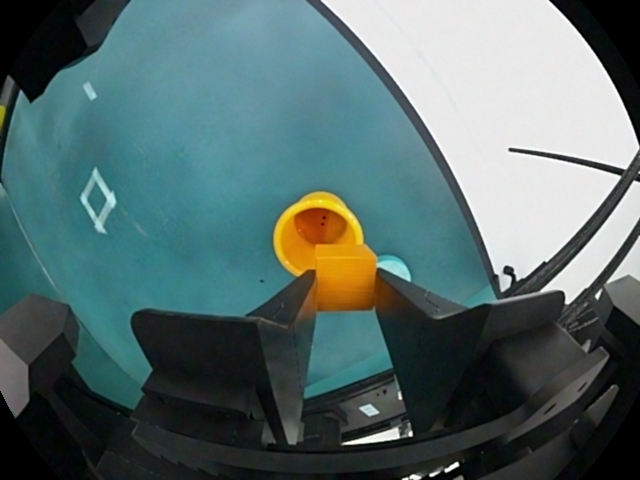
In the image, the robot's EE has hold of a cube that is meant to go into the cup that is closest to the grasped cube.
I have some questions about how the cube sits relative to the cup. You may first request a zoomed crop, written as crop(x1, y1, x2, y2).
crop(230, 170, 420, 360)
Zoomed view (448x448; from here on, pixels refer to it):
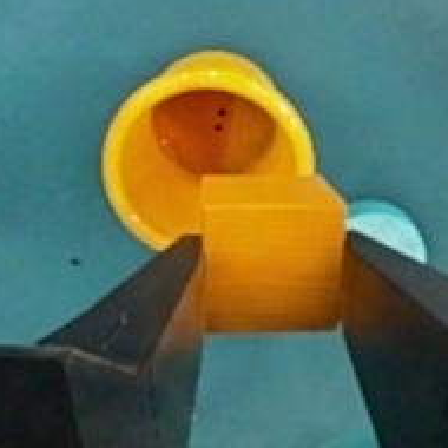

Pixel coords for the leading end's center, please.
[260, 230]

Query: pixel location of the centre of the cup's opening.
[207, 174]

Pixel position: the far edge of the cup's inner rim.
[206, 252]

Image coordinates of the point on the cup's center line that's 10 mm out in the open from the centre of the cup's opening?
[205, 189]

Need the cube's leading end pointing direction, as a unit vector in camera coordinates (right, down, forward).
[-0.01, -0.19, 0.98]

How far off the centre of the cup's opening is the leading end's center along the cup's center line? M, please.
0.037 m

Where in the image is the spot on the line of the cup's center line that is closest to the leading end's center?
[199, 240]

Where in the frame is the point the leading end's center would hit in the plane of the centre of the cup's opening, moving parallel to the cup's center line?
[255, 166]

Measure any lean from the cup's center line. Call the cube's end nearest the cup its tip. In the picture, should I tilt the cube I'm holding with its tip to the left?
No

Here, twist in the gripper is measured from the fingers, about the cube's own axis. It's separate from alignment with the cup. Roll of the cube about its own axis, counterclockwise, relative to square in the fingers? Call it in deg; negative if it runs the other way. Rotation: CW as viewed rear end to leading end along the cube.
-1

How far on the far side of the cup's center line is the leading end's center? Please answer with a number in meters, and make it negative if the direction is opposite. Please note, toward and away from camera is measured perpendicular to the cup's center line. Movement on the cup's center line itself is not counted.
-0.003

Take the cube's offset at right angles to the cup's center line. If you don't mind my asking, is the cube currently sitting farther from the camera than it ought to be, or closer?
closer

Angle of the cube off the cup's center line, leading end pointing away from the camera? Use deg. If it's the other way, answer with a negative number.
+11

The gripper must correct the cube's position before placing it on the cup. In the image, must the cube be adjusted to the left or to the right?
To the left

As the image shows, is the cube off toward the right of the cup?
Yes
